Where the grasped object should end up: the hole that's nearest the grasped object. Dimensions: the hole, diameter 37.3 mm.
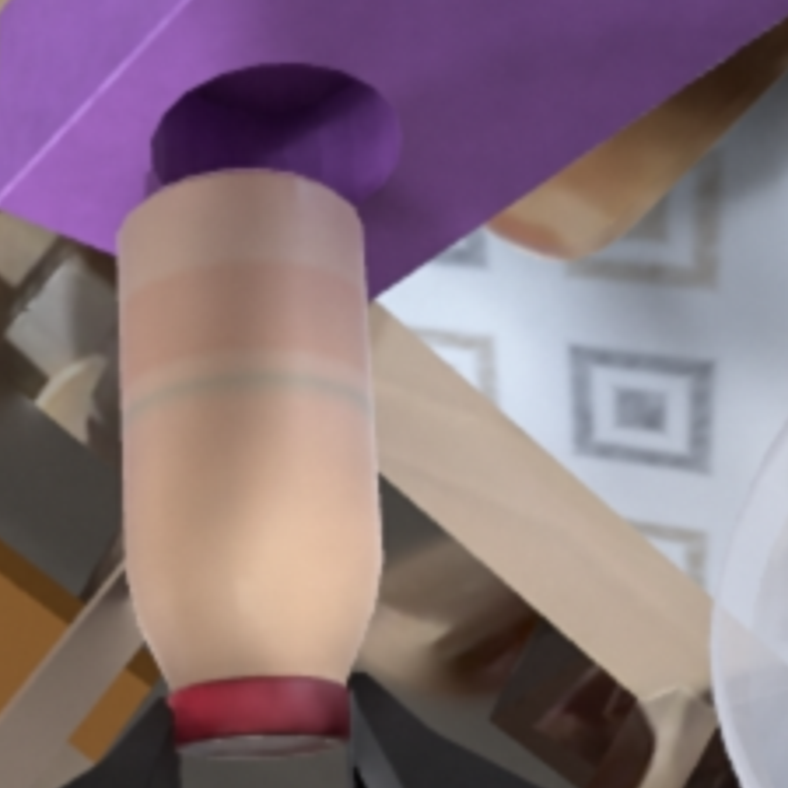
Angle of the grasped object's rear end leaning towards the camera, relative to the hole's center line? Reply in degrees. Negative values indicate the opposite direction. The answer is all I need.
-8
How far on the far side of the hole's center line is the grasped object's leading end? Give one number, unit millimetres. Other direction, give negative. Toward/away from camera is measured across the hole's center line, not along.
5.4
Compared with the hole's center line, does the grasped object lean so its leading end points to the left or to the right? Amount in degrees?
1° left
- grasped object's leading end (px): (238, 223)
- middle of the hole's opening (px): (275, 152)
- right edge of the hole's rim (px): (403, 144)
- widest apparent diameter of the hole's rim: 250 px
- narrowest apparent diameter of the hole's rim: 163 px
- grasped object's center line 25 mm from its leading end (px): (244, 378)
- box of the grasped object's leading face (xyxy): [124, 163, 353, 274]
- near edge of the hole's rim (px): (274, 62)
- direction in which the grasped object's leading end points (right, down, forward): [-0.03, -0.98, 0.21]
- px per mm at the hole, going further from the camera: 4.4
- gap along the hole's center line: 8.4 mm
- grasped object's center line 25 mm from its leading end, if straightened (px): (242, 367)
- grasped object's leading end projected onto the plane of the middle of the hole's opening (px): (236, 177)
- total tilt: 8°
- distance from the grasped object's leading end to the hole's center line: 8.1 mm
